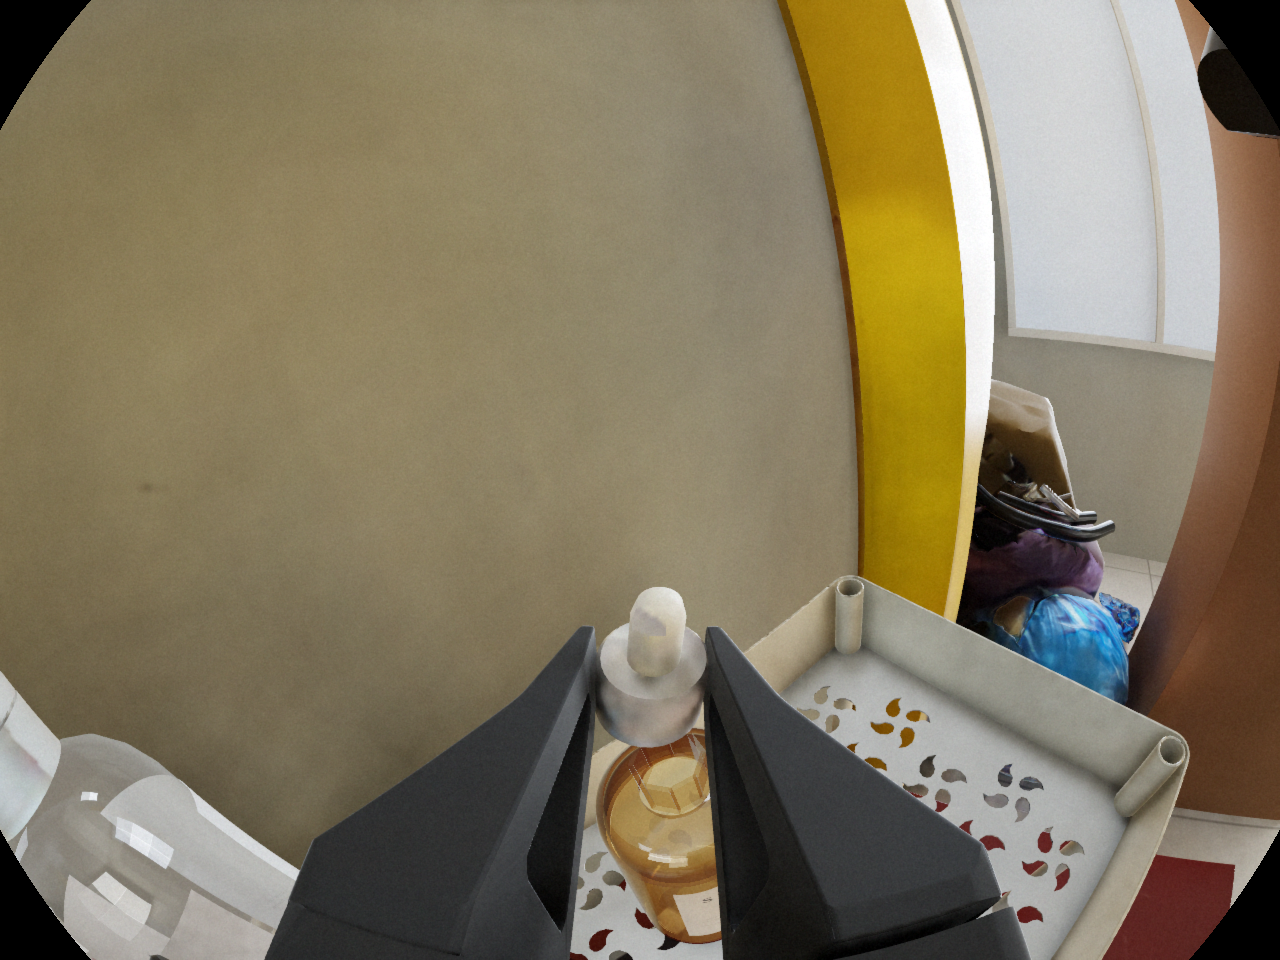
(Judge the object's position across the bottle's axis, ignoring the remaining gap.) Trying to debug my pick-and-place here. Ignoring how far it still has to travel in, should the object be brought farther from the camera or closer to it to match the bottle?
Closer

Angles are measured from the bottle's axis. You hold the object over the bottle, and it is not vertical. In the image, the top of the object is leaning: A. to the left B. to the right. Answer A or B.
B

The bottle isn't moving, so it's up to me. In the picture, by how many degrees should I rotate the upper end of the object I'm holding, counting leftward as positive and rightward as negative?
10°

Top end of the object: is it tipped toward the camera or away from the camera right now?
toward

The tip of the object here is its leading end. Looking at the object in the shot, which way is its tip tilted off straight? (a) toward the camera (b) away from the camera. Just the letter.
b

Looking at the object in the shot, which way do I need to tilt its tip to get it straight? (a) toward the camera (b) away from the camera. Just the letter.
a
